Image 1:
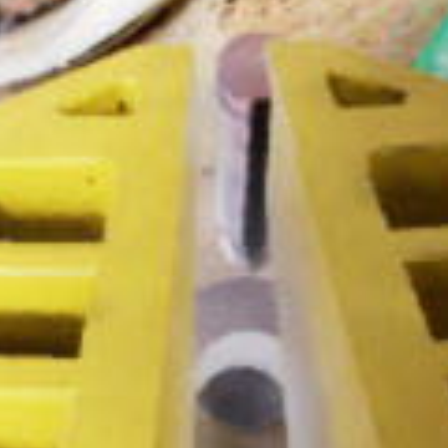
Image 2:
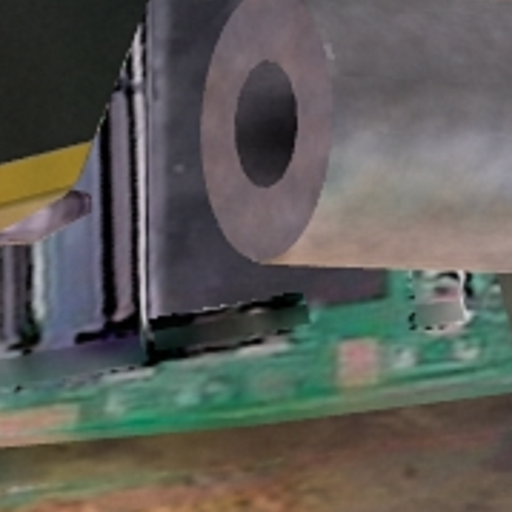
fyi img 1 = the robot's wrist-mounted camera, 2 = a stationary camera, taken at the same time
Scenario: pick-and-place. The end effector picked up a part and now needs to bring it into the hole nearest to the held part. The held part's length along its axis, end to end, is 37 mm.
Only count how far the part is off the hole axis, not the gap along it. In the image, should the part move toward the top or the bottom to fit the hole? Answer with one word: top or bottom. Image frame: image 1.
bottom

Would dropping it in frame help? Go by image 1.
Yes

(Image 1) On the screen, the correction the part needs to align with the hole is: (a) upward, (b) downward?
(b) downward

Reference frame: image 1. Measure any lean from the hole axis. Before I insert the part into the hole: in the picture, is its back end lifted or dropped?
Lifted

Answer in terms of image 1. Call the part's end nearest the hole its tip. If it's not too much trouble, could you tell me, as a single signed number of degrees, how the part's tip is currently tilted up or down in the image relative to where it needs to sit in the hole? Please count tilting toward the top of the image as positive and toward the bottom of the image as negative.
-10°

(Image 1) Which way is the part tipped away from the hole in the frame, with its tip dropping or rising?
dropping
